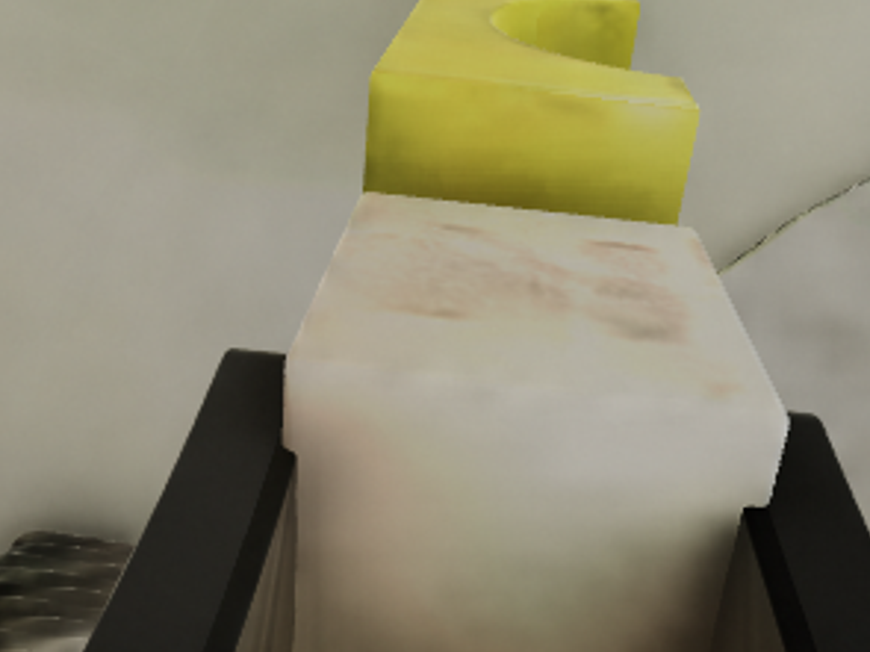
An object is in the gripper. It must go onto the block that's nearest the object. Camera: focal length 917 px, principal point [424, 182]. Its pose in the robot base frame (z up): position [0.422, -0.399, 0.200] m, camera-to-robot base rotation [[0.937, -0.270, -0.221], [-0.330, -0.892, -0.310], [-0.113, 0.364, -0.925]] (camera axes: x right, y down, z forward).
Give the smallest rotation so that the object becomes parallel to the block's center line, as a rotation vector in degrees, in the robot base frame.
[2, -2, 0]
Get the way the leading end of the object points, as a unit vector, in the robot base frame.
[-0.04, -0.03, -1.00]
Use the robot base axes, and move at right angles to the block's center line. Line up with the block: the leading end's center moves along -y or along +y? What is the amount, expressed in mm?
+y, 7.5 mm
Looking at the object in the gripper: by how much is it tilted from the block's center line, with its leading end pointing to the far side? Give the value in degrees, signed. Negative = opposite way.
2
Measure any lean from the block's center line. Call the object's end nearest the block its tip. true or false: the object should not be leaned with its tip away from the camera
true
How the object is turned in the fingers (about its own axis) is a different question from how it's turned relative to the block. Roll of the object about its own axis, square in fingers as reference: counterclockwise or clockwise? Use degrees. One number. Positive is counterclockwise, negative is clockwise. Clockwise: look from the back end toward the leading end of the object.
-1
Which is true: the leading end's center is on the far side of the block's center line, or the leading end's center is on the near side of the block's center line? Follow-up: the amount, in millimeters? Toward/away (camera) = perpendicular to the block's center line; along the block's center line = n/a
far side, 8.0 mm
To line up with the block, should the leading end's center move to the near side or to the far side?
near side
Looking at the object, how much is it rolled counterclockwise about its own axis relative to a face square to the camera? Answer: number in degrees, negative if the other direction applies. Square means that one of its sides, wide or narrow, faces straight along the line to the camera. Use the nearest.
-6
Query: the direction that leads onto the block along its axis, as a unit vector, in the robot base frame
[0.00, 0.00, -1.00]
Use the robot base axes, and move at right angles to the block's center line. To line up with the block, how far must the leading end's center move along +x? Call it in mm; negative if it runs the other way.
2.7
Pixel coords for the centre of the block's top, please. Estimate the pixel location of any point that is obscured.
[513, 237]
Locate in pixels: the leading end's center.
[507, 354]
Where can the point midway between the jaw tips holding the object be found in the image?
[505, 473]
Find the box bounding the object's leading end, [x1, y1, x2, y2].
[343, 188, 696, 504]
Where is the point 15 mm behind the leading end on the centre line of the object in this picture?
[507, 455]
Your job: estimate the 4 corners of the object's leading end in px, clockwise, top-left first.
[360, 188], [696, 225], [641, 504], [343, 466]
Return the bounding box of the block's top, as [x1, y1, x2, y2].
[350, 67, 703, 390]
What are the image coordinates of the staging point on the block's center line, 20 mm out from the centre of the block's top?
[507, 350]
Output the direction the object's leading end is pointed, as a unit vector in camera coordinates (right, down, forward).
[0.09, -0.33, 0.94]
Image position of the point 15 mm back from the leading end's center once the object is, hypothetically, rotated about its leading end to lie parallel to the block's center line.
[502, 462]
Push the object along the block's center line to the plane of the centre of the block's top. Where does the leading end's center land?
[510, 311]
